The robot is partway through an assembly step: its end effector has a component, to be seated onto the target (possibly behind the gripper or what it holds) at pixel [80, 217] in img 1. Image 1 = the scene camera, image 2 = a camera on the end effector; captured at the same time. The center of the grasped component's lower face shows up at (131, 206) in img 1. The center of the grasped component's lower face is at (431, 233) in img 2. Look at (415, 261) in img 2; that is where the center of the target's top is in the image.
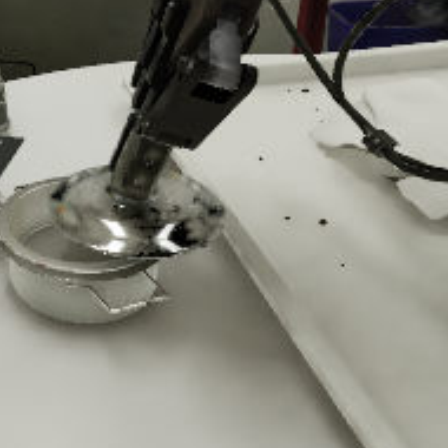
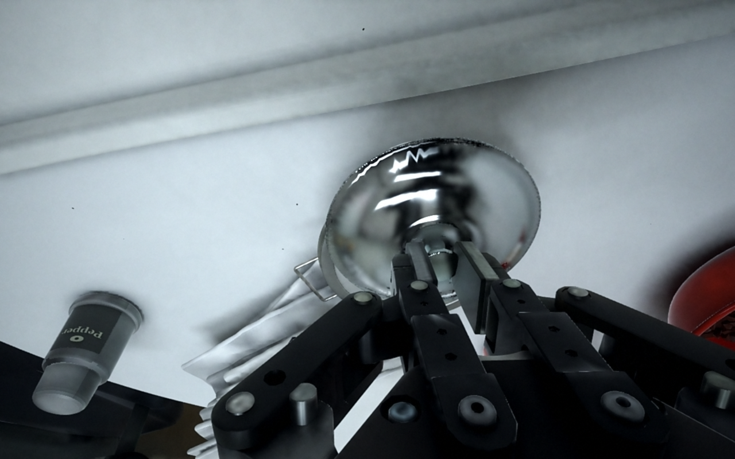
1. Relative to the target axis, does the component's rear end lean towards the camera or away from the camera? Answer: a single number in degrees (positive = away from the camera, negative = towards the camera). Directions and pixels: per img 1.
0

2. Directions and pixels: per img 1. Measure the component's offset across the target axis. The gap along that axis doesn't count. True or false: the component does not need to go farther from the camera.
False

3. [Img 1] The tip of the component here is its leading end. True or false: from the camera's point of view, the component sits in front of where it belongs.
True

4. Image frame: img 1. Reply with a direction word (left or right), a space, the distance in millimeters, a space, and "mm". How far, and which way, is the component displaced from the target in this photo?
right 28.8 mm

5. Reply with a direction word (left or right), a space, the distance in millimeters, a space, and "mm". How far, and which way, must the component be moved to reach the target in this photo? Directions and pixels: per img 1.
left 28.8 mm

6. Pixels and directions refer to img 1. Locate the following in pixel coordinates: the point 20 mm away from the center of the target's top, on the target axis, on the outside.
(79, 188)

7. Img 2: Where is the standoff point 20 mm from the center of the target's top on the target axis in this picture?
(420, 291)

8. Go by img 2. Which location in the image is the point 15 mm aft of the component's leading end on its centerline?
(437, 256)

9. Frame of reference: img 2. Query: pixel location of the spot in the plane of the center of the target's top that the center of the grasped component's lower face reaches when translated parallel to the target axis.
(428, 218)

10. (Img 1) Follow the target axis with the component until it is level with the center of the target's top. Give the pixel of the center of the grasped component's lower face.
(131, 222)

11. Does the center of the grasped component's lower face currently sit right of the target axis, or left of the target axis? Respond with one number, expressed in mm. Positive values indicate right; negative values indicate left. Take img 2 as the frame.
10.6
